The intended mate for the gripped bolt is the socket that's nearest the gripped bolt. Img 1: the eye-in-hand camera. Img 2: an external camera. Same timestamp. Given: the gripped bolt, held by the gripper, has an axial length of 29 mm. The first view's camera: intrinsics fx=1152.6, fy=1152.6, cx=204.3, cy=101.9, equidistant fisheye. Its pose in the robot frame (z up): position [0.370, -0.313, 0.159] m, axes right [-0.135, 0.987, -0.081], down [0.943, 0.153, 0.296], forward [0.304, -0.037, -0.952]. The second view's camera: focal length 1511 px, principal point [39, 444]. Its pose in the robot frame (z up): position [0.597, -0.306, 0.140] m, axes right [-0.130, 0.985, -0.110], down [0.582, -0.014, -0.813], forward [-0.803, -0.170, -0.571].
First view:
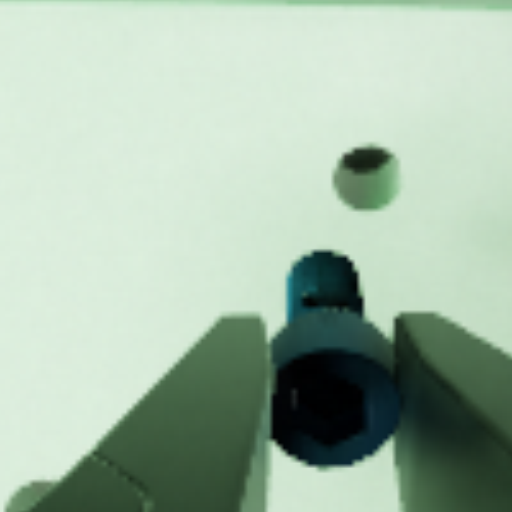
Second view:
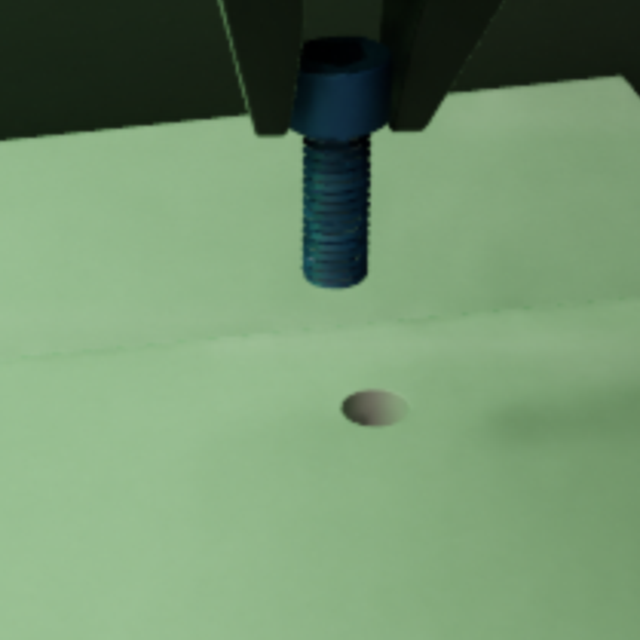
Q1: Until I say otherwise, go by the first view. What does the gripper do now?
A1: Move the gripped bolt 7 mm right and 3 mm towards the camera. Then push it straight in.
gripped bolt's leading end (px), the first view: [322, 281]
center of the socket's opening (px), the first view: [368, 178]
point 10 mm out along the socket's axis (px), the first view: [372, 208]
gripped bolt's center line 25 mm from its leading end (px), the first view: [327, 396]
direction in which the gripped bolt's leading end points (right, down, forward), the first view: [0.07, -0.28, 0.96]
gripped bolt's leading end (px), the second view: [334, 273]
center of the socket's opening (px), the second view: [375, 407]
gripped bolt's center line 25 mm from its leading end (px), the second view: [336, 85]
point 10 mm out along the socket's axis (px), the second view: [376, 345]
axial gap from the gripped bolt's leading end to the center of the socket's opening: 23 mm
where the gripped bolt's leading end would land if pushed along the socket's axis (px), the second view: [334, 425]
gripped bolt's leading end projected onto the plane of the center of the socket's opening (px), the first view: [320, 201]
